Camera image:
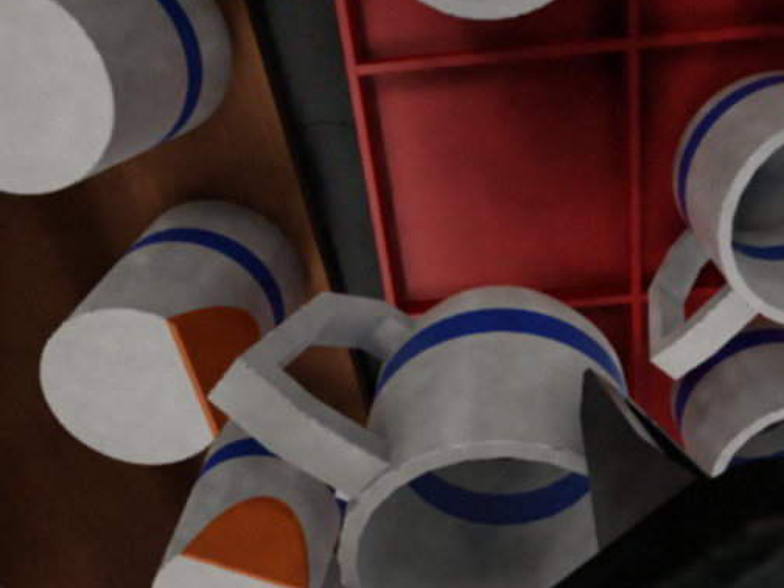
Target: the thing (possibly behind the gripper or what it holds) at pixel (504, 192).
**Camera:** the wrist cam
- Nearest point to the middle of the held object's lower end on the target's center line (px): [511, 276]
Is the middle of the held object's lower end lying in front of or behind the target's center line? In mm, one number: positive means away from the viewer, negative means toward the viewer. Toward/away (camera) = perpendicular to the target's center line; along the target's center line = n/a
25
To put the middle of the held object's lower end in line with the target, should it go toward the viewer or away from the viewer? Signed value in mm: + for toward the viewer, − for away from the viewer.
25
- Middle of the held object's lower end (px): [501, 373]
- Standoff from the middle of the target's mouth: 61 mm
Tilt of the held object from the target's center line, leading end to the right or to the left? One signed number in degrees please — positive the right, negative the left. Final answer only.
1
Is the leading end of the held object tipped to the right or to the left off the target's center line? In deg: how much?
Right, 1 degree
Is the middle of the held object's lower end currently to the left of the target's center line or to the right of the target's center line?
Left
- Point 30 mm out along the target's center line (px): [507, 227]
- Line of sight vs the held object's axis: 35 degrees
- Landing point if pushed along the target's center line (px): [497, 271]
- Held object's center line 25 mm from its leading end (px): [501, 442]
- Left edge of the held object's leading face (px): [398, 378]
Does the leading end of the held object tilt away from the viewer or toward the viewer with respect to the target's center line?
Toward
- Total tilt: 4 degrees
